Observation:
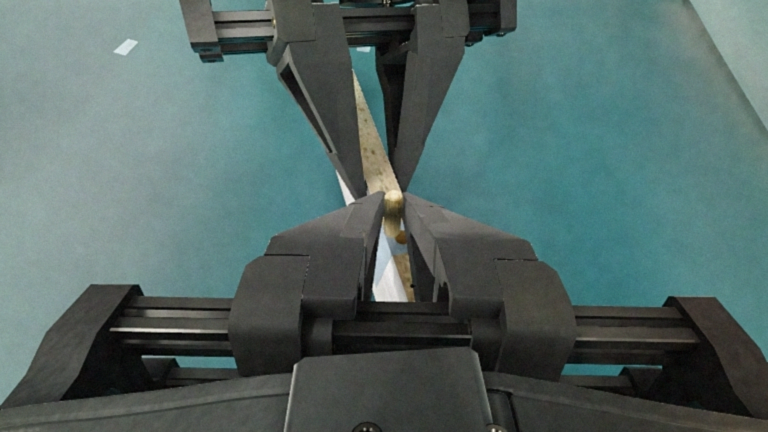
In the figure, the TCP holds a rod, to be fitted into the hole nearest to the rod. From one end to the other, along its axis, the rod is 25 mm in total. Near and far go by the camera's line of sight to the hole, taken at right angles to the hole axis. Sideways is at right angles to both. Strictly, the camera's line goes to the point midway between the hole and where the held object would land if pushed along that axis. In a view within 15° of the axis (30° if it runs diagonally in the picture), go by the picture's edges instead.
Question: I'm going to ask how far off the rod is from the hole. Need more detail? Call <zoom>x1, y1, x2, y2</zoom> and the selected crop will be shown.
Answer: <zoom>330, 170, 430, 270</zoom>
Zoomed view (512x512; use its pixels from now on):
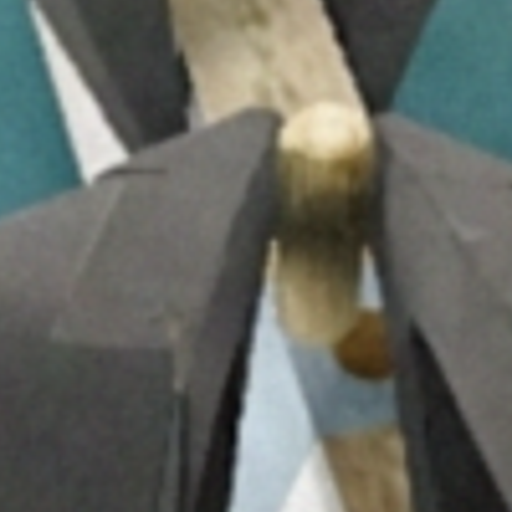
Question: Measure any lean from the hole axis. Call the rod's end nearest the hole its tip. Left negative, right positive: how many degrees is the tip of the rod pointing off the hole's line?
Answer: 10°
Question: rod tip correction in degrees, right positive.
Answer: -10
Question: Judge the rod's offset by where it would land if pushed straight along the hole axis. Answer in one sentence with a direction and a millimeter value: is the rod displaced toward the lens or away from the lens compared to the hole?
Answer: It is displaced 3.8 mm toward the lens.
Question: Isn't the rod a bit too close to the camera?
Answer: Yes
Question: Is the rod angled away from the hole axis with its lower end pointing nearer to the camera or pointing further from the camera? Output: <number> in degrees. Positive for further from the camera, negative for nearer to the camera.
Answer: -5
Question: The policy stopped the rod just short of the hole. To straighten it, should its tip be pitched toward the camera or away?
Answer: Its tip should be pitched away from the camera.
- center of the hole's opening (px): (369,344)
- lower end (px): (315,318)
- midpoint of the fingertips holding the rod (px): (326,134)
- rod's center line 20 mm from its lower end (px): (325,171)
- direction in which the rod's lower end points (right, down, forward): [-0.03, 0.65, 0.76]
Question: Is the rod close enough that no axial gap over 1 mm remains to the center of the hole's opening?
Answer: no
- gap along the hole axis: 6.8 mm
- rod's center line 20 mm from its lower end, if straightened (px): (360,200)
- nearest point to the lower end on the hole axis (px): (385,308)
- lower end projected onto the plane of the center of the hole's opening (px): (302,353)
